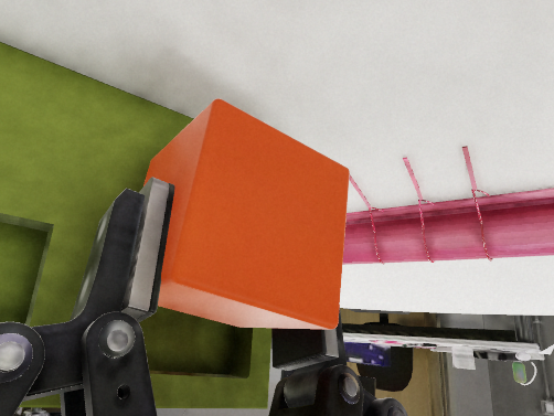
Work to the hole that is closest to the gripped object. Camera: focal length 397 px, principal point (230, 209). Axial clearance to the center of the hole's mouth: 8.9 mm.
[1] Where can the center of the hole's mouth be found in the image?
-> (199, 303)

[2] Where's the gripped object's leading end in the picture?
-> (195, 244)

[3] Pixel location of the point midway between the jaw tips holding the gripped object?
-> (231, 218)

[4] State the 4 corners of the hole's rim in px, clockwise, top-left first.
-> (146, 223), (258, 250), (249, 378), (121, 372)

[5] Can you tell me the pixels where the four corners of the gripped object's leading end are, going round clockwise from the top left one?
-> (150, 158), (260, 205), (240, 327), (110, 294)

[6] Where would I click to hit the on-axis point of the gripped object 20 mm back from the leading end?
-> (223, 233)

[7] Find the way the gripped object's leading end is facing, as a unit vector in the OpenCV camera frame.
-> [-0.52, 0.24, 0.82]

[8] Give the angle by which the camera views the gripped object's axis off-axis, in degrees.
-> 28 degrees

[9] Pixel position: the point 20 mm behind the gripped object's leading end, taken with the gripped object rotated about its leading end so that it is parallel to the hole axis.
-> (223, 234)

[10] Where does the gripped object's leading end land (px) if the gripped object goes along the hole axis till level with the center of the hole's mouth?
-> (185, 247)

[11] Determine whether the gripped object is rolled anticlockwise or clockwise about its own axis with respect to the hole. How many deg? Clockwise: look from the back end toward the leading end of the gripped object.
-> clockwise, 6 degrees

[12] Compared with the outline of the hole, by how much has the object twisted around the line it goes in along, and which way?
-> Clockwise, 6°.

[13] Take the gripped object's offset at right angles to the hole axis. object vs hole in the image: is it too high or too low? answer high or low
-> high

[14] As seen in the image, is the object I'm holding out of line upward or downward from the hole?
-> upward

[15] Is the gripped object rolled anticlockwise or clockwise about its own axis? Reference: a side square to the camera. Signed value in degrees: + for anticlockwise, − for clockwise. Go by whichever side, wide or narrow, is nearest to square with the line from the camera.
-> -36

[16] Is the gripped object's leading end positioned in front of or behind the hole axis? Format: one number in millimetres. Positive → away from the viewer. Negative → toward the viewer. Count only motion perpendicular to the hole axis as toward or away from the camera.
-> -1.6

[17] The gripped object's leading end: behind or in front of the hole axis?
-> in front
